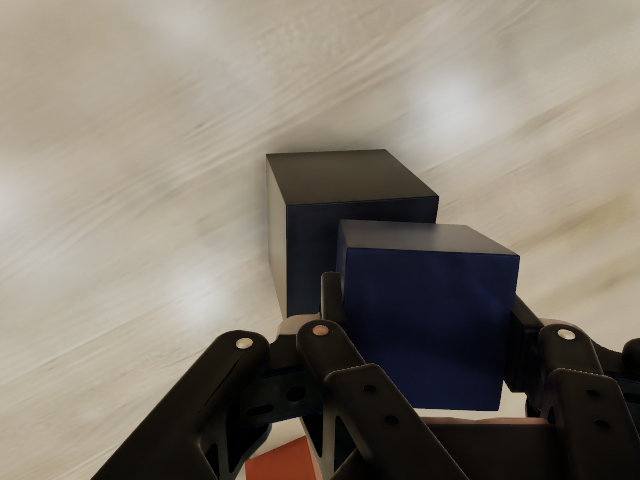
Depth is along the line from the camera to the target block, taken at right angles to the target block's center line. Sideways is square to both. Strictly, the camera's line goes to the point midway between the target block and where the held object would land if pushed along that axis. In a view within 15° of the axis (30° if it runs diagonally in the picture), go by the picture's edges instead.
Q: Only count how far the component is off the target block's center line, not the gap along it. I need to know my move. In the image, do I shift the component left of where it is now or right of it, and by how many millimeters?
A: Left of it, 10.3 mm
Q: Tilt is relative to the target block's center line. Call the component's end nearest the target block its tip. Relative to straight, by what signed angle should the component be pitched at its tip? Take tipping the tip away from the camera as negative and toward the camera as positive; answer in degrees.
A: +20°
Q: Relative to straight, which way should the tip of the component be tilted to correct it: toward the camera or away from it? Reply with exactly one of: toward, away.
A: toward
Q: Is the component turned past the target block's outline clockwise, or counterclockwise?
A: clockwise
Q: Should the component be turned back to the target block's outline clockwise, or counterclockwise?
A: counterclockwise
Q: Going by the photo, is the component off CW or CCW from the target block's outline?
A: It's off 3° CW.
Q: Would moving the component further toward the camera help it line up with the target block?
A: No
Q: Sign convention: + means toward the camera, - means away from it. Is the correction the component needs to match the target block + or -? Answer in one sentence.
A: The correction is -.
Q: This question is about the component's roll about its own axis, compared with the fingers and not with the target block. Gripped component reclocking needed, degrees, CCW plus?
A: +2°
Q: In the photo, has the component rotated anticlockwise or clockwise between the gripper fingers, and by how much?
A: It has rotated 2° clockwise between the fingers.
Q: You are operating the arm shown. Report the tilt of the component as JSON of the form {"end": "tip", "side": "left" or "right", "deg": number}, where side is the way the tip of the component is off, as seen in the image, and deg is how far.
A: {"end": "tip", "side": "right", "deg": 2}
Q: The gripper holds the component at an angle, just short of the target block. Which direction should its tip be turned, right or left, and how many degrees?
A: Left, 2 degrees
